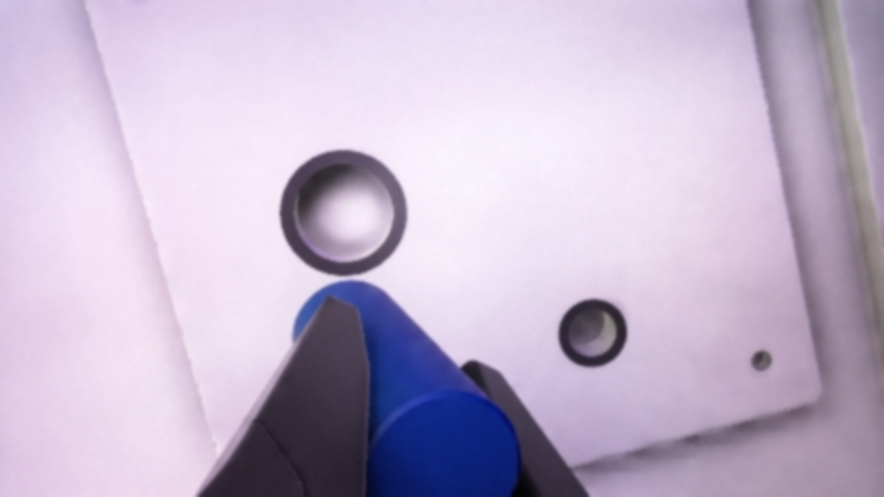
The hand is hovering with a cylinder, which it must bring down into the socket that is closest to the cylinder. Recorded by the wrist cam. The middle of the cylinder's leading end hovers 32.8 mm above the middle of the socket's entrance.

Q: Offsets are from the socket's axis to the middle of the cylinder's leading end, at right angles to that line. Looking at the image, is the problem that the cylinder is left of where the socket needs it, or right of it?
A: It's right of it.

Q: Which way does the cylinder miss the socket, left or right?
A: right

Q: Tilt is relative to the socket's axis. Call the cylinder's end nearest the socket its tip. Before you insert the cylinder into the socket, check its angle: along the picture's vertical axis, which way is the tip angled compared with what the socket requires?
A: Up

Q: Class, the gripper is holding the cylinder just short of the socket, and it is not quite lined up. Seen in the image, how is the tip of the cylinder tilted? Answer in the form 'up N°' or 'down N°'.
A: up 3.5°

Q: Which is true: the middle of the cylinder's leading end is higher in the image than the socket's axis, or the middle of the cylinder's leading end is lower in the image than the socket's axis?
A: lower

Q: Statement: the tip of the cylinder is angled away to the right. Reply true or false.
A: false

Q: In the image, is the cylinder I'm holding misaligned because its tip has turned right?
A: No
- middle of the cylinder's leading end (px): (348, 334)
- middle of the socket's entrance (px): (343, 213)
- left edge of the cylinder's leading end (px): (291, 338)
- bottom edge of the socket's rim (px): (344, 262)
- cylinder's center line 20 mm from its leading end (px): (378, 377)
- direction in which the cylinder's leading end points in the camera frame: [-0.28, -0.19, 0.94]
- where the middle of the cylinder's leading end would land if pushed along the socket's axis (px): (352, 293)
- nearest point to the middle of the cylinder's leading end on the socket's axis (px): (337, 236)
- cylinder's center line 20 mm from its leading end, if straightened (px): (344, 369)
